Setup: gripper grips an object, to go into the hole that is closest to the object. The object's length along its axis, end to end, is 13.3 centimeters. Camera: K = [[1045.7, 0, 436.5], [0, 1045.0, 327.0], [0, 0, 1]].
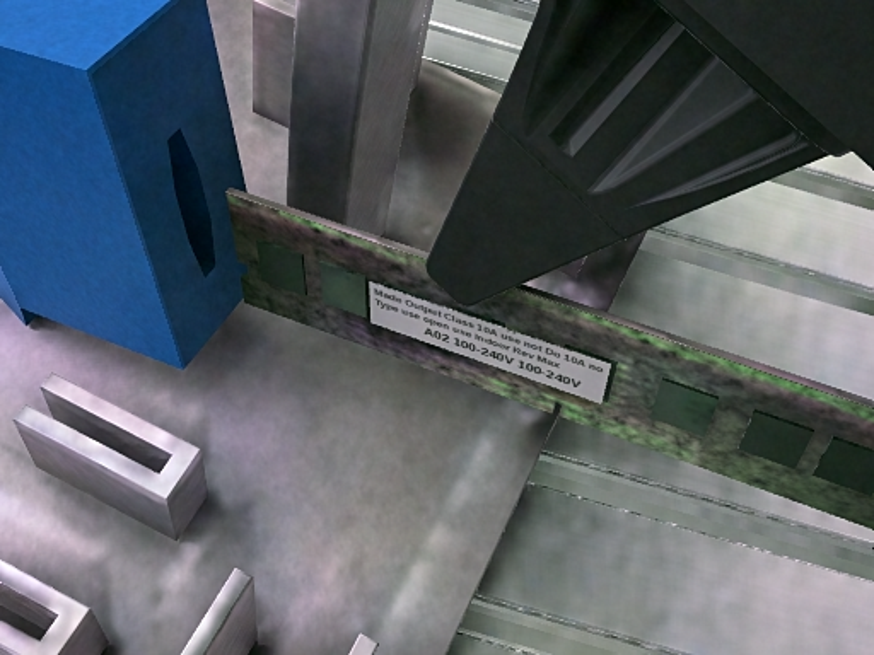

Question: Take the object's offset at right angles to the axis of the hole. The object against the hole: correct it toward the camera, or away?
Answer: toward the camera
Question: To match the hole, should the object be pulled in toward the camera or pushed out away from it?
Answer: Pulled in
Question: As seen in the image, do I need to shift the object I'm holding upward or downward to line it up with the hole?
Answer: upward
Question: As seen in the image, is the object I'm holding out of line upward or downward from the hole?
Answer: downward
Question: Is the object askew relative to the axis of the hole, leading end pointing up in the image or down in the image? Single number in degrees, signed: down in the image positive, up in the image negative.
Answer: -1
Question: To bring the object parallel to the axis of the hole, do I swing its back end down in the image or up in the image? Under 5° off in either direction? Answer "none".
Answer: none
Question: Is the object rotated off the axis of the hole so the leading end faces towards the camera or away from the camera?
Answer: Towards
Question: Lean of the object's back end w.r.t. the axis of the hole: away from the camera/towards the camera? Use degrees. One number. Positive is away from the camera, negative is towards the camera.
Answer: 4
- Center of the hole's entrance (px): (193, 206)
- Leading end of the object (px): (237, 248)
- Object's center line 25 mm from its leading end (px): (347, 286)
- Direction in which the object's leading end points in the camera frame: [-0.92, -0.32, 0.24]
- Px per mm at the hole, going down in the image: 5.0
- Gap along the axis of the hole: 8.3 mm
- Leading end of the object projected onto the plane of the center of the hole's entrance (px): (203, 236)
